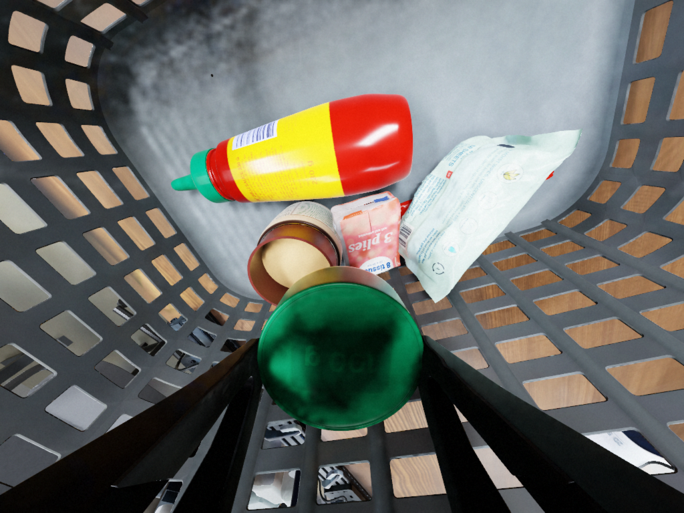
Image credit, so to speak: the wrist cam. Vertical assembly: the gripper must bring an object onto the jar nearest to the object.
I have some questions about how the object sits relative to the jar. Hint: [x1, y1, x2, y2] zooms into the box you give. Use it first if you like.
[130, 130, 450, 450]
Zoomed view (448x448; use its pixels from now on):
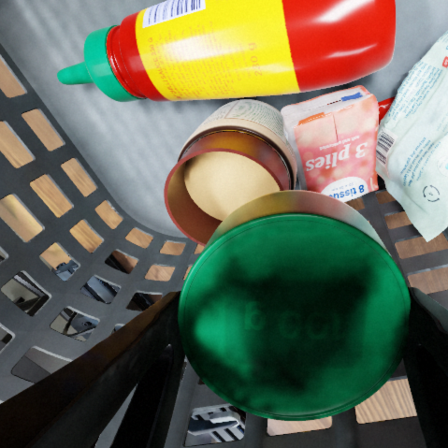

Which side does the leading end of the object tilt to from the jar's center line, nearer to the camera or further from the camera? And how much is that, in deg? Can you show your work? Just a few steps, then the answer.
Leading end at [295, 280]
20 mm back along its center line: [295, 316]
If it were straight, that would be at [293, 331]
The difference has a component of 12.5 px nearer to the camera
At about 2.28 px/mm, that's 12.5 / 2.28 = 5.5 mm
Its rear end leans asin(5.5 / 20) = 16° that way, so its leading end points further from the camera
So: 16 degrees further

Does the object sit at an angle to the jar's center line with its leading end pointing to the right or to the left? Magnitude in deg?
2 degrees right

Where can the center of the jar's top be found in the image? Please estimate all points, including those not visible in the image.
[225, 204]

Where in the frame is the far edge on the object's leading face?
[274, 358]

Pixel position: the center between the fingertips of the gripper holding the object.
[294, 304]

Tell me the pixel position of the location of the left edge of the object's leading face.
[202, 261]

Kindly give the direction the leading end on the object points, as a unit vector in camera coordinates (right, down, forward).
[0.00, -0.20, 0.98]

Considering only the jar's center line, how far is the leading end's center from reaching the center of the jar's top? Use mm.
43.1 mm

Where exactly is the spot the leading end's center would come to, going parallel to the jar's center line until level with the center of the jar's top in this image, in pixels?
[297, 212]
